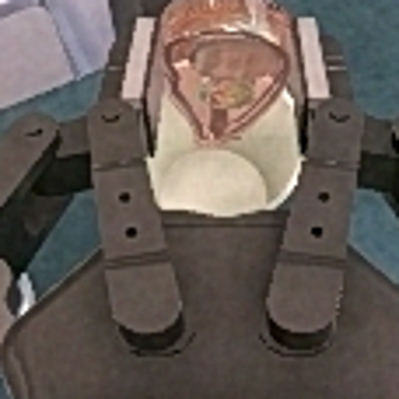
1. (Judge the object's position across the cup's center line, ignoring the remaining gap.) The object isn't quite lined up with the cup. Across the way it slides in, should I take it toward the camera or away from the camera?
away

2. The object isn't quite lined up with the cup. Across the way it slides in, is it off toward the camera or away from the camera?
toward

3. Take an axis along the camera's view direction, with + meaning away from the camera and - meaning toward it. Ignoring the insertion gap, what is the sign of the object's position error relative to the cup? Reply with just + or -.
-

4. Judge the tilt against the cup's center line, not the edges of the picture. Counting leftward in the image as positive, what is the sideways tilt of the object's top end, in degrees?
-3°
